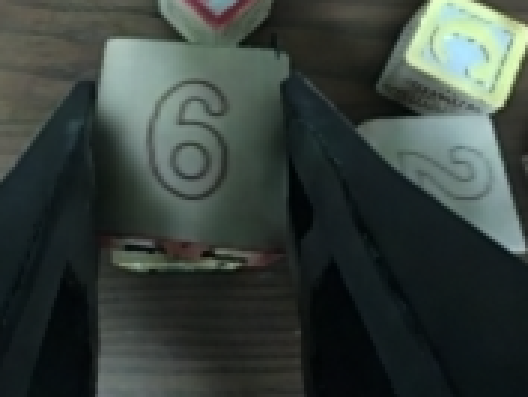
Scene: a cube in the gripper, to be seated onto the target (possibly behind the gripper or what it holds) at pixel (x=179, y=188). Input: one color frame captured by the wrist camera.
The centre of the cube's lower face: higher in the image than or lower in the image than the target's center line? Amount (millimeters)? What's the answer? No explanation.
0.3 mm lower
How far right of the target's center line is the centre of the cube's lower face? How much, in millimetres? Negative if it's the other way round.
2.3
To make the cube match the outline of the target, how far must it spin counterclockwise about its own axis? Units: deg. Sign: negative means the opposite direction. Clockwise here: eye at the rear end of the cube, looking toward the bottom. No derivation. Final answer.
6
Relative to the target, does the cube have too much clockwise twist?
Yes.
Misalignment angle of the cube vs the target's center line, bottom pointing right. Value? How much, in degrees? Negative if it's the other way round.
0
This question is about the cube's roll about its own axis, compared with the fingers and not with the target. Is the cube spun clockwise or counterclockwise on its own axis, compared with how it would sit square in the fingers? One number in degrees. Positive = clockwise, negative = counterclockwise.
8
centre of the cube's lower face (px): (189, 173)
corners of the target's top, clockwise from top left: (117, 123), (239, 121), (248, 262), (113, 263)
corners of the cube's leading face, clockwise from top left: (125, 93), (266, 106), (262, 266), (103, 248)
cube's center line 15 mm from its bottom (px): (189, 156)
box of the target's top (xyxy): [113, 121, 248, 263]
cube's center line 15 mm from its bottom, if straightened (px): (189, 158)
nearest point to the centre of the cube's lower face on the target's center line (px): (177, 172)
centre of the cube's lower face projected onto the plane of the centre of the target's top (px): (189, 190)
